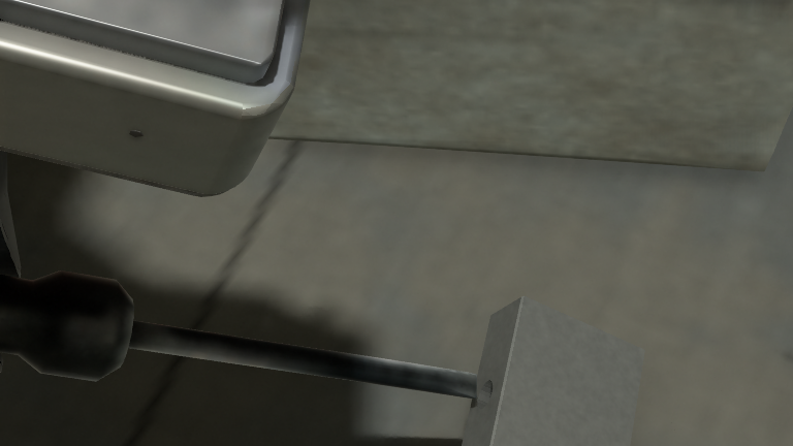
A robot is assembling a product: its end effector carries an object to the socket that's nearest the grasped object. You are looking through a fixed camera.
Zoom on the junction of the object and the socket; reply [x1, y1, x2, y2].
[350, 286, 510, 446]
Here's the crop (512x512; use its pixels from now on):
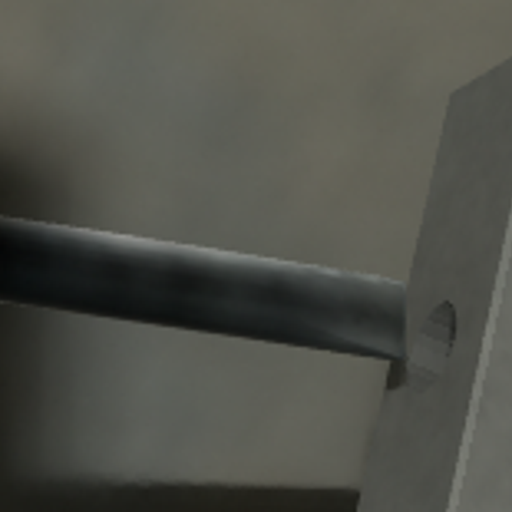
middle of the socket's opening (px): (432, 347)
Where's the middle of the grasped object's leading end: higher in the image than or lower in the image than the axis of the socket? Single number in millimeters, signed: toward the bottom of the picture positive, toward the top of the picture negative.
-1
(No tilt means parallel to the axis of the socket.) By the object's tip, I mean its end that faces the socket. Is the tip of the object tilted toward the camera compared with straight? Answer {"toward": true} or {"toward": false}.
{"toward": false}
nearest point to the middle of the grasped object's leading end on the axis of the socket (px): (389, 329)
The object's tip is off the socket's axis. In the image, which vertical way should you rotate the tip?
Down
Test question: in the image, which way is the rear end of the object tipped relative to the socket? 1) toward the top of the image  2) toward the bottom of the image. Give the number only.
2
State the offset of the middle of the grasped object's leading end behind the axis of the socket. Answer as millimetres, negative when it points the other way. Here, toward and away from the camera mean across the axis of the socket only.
-2
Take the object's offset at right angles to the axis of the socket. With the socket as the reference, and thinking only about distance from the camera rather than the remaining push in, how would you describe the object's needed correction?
Further from the camera
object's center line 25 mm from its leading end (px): (72, 265)
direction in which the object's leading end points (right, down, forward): [0.92, 0.20, 0.34]
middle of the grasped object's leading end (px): (404, 322)
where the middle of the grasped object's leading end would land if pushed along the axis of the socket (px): (447, 340)
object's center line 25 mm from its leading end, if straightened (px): (89, 190)
